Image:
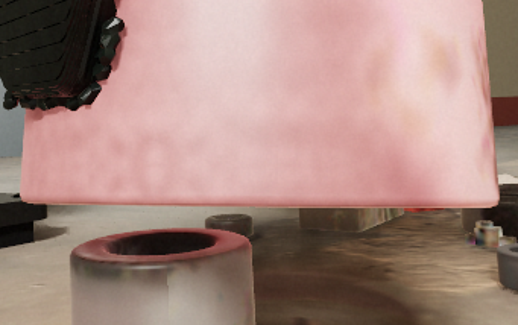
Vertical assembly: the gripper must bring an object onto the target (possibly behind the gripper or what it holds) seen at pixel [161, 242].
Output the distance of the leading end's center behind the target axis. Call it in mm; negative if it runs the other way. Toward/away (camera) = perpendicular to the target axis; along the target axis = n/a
1.5
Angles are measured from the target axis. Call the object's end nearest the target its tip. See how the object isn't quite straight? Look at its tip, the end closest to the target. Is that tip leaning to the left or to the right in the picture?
Left
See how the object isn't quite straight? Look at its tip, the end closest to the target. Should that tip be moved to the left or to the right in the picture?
Right
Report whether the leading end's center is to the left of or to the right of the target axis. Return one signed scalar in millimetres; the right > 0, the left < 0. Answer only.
14.3
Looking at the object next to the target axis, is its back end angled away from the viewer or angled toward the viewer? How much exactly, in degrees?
away, 7°
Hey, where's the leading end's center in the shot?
(251, 204)
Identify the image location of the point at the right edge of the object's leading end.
(474, 206)
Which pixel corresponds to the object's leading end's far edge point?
(237, 203)
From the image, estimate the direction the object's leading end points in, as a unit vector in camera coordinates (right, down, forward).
[-0.01, 0.98, -0.19]
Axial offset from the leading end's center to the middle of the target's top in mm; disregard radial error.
4.9 mm
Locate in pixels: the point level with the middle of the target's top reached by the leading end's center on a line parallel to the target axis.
(252, 236)
